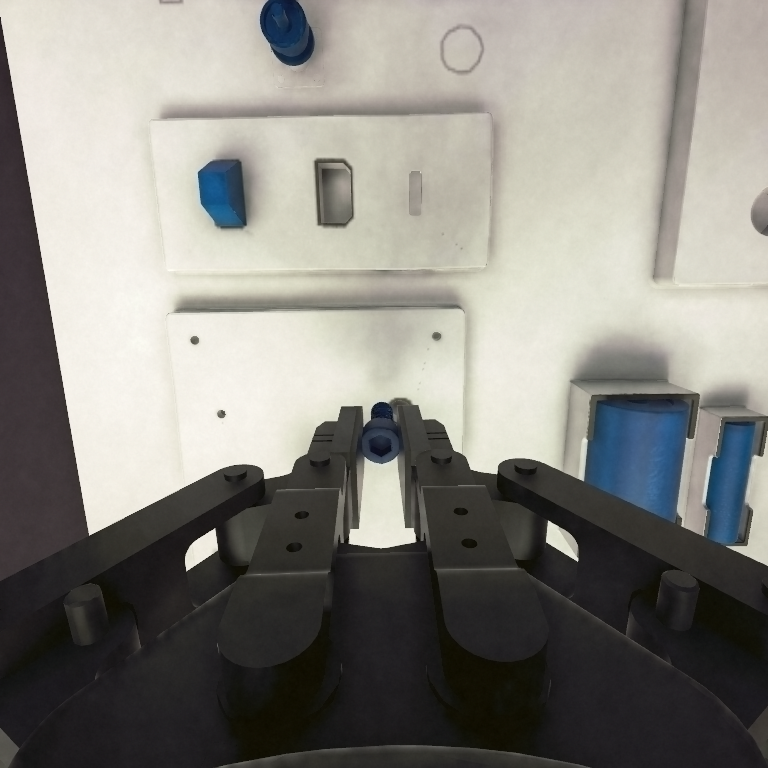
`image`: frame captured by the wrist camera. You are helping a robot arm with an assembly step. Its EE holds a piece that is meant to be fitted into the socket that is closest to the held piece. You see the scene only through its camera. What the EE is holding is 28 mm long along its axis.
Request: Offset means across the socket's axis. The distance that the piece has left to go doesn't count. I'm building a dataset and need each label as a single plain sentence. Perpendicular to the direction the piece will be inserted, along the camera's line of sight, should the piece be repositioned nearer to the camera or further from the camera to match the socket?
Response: It should be repositioned further from the camera.
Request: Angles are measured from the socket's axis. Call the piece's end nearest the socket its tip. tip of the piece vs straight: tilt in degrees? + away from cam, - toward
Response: -5°
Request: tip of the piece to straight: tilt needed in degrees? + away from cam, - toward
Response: +5°
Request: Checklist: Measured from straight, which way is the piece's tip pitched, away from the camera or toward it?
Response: The tip is pitched 5° toward the camera.
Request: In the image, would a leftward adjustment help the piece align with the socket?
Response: No
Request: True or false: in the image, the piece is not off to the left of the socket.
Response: False
